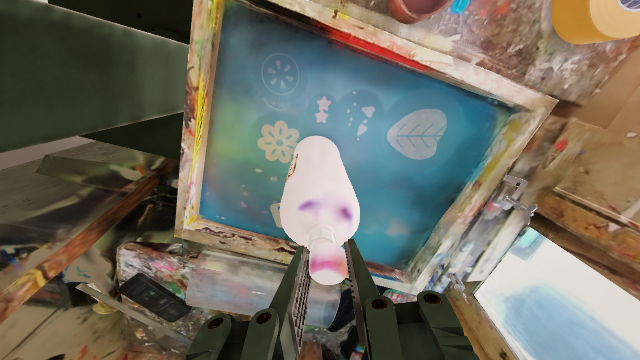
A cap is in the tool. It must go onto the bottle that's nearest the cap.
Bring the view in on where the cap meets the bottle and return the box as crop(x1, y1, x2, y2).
crop(280, 200, 380, 300)
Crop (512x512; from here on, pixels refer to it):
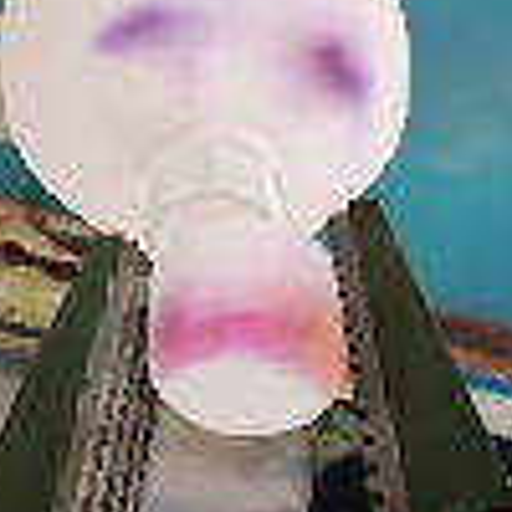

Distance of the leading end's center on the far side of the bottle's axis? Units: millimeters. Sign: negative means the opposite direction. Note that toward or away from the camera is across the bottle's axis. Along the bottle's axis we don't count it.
-4.8

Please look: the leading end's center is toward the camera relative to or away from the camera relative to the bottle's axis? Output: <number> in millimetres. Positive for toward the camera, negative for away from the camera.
4.8

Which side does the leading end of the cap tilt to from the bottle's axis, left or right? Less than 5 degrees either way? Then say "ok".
ok

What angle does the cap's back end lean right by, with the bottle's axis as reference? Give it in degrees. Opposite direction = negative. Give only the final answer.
0

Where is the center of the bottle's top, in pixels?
(213, 245)

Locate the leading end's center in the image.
(244, 287)

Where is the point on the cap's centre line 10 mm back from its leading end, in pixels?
(248, 341)

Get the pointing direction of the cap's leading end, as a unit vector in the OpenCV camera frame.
[-0.01, -0.44, 0.90]

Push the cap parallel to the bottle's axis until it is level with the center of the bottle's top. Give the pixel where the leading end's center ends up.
(240, 220)

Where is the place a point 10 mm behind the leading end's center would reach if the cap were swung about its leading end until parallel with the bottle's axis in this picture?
(248, 339)
